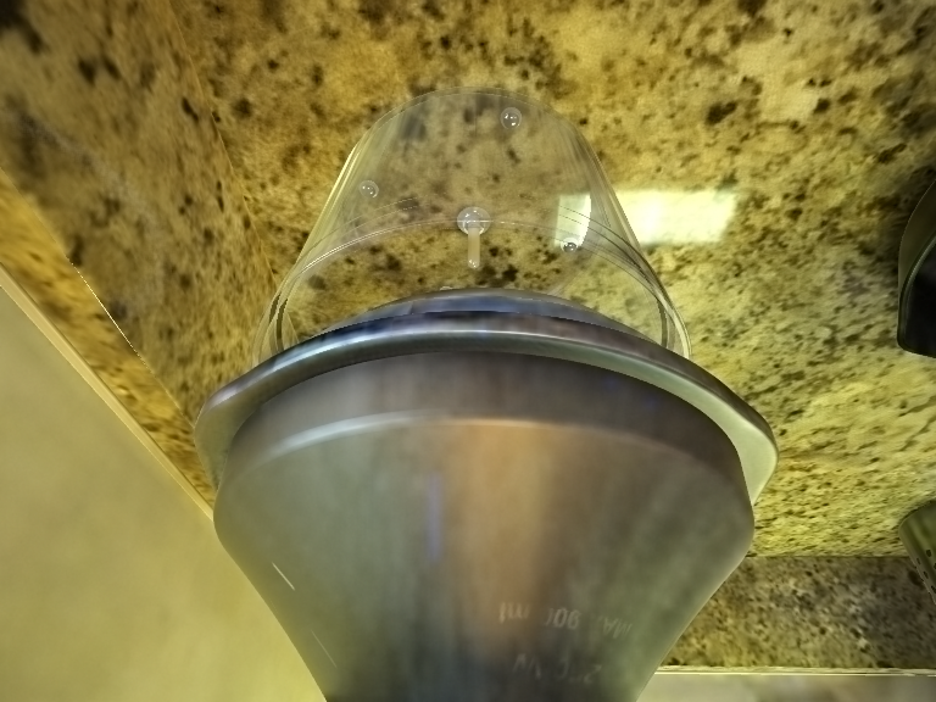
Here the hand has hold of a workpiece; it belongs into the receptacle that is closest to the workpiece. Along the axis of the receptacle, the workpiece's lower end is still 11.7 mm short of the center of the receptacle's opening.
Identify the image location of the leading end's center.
(482, 418)

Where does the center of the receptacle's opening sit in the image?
(471, 399)

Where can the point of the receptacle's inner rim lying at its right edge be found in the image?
(675, 399)

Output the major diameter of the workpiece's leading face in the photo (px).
361 px

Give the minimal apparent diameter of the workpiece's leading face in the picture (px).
214 px

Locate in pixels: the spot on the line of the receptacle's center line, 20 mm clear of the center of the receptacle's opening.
(470, 453)

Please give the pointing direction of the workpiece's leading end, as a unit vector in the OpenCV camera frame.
[0.03, -0.75, 0.66]

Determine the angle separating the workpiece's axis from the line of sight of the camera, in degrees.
55.7 degrees

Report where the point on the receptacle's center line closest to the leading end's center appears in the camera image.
(470, 429)

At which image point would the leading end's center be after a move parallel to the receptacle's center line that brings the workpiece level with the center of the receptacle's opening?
(481, 387)

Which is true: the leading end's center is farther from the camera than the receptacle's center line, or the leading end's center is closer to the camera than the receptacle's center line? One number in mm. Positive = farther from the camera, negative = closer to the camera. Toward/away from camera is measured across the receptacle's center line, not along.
-6.2

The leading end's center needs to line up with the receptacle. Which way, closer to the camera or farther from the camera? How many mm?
farther, 6.2 mm

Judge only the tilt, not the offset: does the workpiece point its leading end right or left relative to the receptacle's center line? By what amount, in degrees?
right, 1.1 degrees
